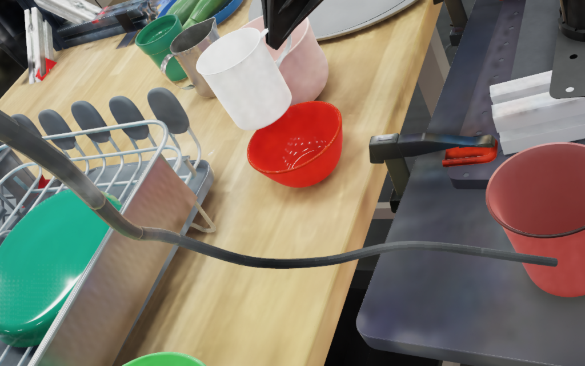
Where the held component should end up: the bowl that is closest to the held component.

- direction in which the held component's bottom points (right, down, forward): [0.43, 0.67, 0.60]

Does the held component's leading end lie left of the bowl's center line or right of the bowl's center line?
left
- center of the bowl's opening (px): [293, 135]
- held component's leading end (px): [264, 110]
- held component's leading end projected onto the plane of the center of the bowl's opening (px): [275, 128]

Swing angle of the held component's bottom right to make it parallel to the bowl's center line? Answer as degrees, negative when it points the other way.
0
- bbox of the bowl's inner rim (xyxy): [249, 102, 338, 171]

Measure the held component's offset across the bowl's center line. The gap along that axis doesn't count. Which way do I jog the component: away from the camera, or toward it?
toward

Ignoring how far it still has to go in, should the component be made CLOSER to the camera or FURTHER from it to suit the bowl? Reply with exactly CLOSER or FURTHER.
CLOSER
